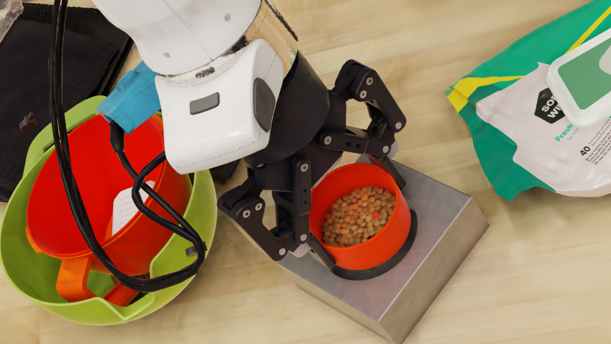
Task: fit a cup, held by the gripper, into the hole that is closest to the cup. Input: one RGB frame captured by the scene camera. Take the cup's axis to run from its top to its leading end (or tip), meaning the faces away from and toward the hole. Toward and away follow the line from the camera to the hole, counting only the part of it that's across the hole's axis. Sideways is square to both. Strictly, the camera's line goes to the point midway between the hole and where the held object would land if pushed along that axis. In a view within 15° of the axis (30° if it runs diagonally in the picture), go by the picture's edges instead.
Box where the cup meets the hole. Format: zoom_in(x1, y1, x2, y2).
zoom_in(270, 130, 480, 340)
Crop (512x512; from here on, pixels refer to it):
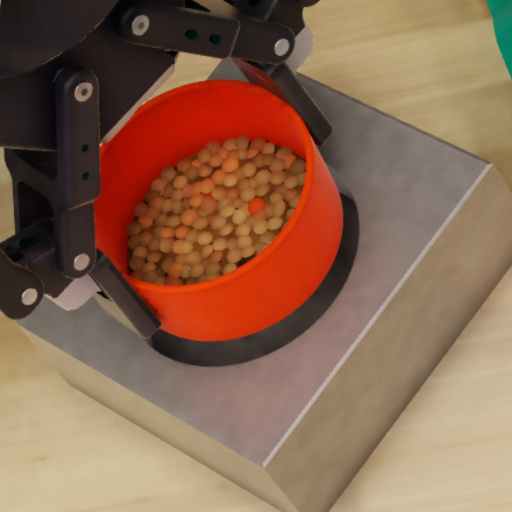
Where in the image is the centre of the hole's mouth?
[238, 254]
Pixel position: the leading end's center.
[231, 238]
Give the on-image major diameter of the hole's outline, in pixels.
256
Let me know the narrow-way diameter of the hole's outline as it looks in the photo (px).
196
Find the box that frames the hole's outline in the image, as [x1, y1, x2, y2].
[122, 146, 358, 366]
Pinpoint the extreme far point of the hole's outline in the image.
[181, 176]
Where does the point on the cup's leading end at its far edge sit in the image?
[176, 164]
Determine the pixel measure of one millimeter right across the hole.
3.3
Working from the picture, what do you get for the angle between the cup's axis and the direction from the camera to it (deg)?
36.6
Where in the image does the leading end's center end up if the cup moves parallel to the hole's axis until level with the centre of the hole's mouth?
[239, 249]
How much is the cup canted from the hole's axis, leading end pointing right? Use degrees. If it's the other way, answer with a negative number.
-1.9
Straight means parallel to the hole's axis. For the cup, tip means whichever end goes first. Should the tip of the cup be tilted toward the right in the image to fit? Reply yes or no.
yes
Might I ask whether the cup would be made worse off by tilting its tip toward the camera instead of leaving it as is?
No
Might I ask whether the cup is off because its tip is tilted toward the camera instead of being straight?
No
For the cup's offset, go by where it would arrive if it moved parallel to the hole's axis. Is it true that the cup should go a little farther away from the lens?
No
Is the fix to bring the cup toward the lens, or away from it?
Toward the lens, 1.6 mm.
